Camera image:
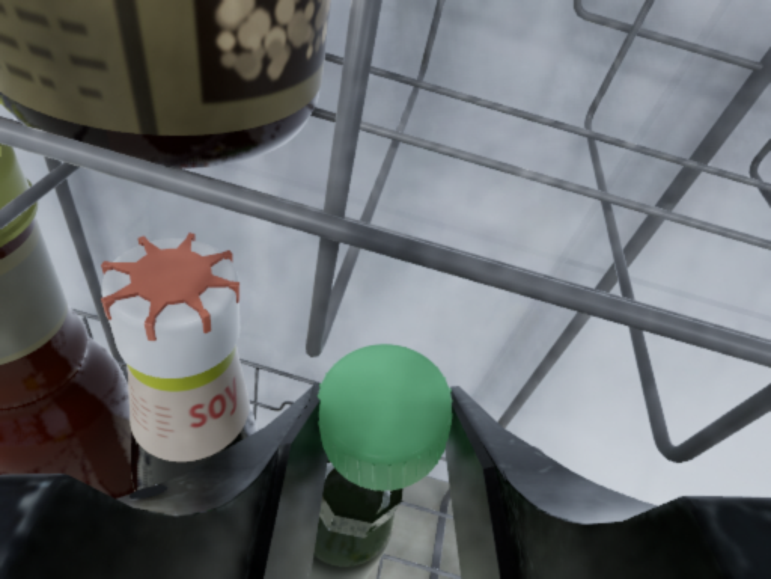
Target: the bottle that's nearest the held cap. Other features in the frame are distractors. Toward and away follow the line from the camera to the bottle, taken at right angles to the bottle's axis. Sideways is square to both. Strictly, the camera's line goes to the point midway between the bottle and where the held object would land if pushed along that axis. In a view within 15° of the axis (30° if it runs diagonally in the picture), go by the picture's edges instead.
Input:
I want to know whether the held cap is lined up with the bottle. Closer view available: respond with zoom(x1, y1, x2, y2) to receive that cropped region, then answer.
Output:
zoom(270, 329, 520, 579)
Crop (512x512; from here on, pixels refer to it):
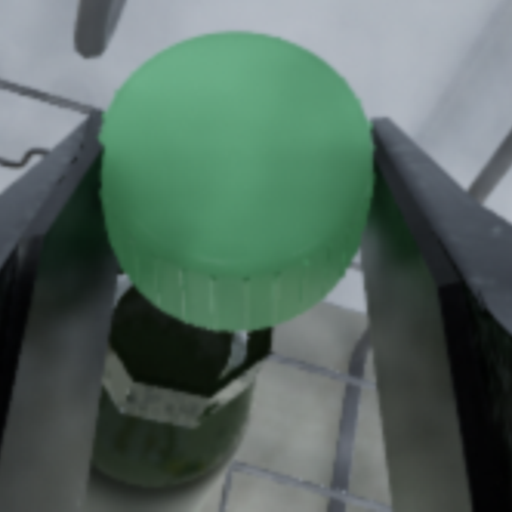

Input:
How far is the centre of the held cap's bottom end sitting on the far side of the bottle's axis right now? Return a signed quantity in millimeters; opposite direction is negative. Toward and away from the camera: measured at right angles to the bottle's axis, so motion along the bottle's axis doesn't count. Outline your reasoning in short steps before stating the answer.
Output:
Bottom at [235, 203], bottle at [189, 296]
Gap along the axis ≈ 28.3 mm
Pushed straight on, it lands at [200, 286]
Its miss has a component of 14.3 px away from the camera
Scale that way ≈ 5.97 px/mm
Offset = 14.3 / 5.97 = 2.4 mm
=> 2.4

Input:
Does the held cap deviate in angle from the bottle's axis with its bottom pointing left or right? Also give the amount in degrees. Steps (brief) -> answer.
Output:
Bottom at [235, 203]
10 mm back along its center line: [235, 167]
If it were straight, that would be at [249, 167]
The difference has a component of 13.6 px left
At about 7.45 px/mm, that's 13.6 / 7.45 = 1.8 mm
Its top leans asin(1.8 / 10) = 10° that way, so its bottom points right
=> Right, 10°

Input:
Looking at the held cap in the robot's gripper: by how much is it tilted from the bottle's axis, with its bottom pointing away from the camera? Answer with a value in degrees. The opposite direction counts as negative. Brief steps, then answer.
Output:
Bottom at [235, 203]
10 mm back along its center line: [235, 167]
If it were straight, that would be at [249, 167]
The difference has a component of 4.7 px toward the camera
At about 6.45 px/mm, that's 4.7 / 6.45 = 0.7 mm
Its top leans asin(0.7 / 10) = 4° that way, so its bottom points away from the camera
=> 4
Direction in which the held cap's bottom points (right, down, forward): [-0.01, 0.70, 0.72]
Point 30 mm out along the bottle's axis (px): [224, 208]
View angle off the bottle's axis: 24°
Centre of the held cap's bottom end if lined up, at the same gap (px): [222, 214]
